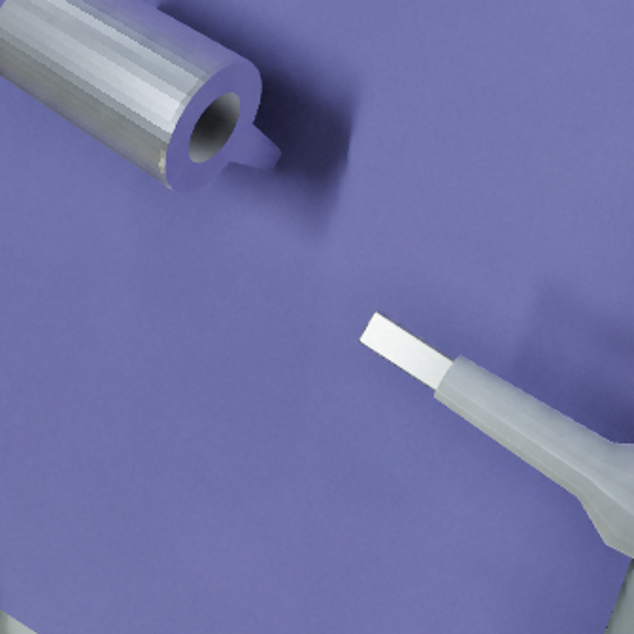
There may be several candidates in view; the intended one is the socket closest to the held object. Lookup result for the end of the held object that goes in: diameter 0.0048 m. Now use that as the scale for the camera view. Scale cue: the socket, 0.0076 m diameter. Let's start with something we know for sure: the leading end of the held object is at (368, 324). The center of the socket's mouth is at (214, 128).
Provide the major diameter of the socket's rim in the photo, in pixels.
79
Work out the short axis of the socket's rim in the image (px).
36
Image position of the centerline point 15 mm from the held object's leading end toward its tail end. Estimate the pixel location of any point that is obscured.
(522, 424)
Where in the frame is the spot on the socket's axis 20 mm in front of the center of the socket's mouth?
(381, 230)
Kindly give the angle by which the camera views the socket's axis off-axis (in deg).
61.8
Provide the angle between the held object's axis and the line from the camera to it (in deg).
76.4
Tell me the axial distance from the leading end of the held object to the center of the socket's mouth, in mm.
25.2
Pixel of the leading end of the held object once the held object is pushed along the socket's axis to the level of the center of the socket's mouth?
(143, 178)
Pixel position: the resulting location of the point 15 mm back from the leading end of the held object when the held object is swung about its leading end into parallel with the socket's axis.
(523, 423)
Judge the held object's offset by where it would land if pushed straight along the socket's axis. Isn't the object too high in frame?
No
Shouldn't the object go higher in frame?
Yes
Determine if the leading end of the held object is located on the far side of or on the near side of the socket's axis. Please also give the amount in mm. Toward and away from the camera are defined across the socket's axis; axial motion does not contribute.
6.7 mm to the near side
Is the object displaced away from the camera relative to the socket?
No
